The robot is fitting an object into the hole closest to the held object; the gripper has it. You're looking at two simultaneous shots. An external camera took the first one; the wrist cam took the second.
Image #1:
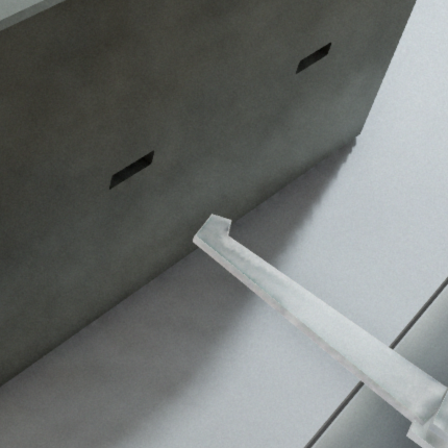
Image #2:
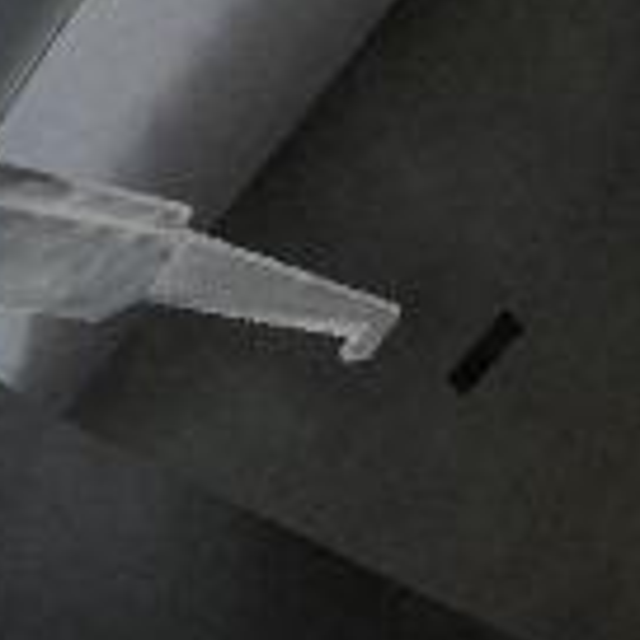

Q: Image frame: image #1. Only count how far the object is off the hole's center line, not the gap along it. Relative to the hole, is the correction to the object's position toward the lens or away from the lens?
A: Toward the lens

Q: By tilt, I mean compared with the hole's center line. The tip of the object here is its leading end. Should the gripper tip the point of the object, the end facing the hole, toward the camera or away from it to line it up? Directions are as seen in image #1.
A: Toward the camera
